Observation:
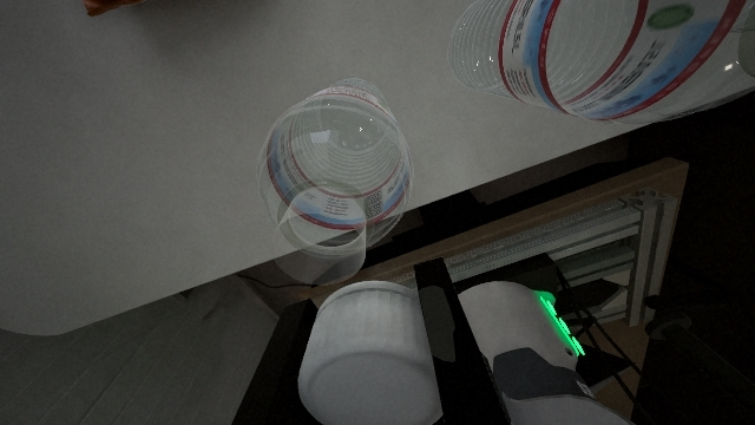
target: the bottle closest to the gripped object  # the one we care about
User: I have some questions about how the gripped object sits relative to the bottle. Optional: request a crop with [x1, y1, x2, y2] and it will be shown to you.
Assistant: [240, 55, 610, 425]
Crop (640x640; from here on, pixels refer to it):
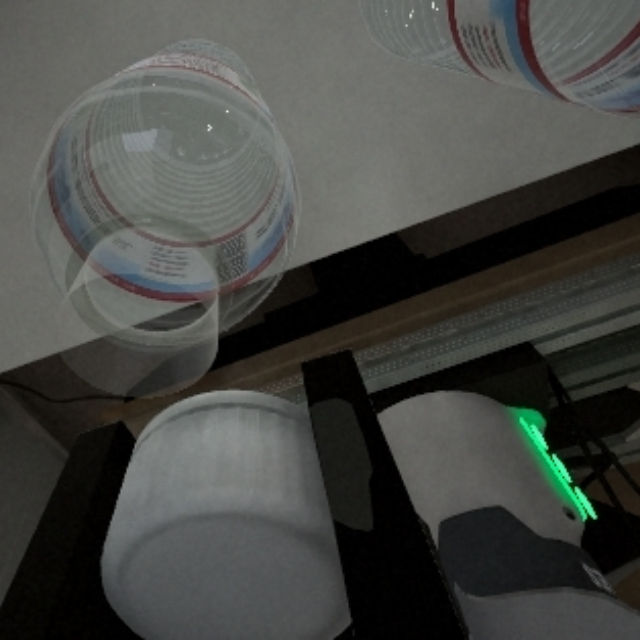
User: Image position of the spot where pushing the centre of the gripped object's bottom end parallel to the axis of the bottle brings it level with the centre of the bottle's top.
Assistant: (232, 333)
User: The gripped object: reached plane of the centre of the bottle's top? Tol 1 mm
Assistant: no
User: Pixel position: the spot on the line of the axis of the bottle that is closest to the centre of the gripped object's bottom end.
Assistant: (115, 430)
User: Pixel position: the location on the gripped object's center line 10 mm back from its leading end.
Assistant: (235, 551)
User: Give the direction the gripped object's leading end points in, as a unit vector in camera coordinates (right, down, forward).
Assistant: [0.02, -0.38, 0.93]
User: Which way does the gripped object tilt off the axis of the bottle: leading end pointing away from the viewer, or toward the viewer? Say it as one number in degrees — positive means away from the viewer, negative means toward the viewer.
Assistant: 9.1
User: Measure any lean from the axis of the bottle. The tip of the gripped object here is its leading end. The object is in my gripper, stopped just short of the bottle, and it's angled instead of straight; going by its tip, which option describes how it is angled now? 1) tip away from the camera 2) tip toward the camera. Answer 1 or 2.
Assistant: 1
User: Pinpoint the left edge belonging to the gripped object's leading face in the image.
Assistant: (130, 465)
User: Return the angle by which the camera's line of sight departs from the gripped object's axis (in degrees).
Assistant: 48.2
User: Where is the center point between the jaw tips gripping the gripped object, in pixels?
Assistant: (240, 446)
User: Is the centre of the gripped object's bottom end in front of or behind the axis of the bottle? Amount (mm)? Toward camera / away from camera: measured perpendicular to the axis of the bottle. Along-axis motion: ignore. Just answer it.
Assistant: 8.0 mm behind
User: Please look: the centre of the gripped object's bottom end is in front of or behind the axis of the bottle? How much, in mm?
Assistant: 8.0 mm behind
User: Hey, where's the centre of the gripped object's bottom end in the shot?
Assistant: (237, 477)
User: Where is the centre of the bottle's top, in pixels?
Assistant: (150, 291)
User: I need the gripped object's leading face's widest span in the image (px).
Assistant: 213
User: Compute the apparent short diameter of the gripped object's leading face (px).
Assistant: 157
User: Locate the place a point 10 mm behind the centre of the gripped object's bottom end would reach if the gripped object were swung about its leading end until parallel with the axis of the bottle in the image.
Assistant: (240, 560)
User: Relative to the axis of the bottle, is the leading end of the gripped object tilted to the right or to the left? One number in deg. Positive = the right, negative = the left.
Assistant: 4.3
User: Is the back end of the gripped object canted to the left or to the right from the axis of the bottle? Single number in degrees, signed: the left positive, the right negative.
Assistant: 4.3
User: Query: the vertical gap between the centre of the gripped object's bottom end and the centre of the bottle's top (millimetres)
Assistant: 29.3
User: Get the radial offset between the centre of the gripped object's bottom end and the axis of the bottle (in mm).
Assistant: 17.7
